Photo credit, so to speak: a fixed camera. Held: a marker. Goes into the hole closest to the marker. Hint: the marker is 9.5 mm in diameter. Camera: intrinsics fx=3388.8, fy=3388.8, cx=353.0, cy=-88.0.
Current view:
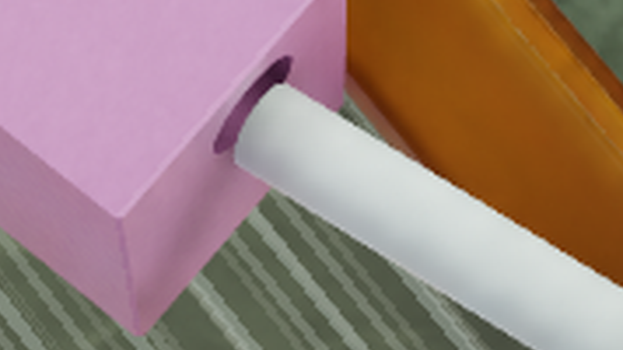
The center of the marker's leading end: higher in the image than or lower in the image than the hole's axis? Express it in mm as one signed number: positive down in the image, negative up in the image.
1.0

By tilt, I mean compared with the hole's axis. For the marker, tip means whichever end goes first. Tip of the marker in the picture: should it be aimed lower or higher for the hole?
higher

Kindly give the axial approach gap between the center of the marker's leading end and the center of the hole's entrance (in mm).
1.7 mm

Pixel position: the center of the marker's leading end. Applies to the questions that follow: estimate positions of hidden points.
[262, 124]

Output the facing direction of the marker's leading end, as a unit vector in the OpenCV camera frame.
[-0.81, -0.48, 0.33]

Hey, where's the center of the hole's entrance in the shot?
[252, 104]

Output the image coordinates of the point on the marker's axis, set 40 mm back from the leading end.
[594, 329]

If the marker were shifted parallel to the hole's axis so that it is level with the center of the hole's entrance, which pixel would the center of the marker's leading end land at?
[248, 114]
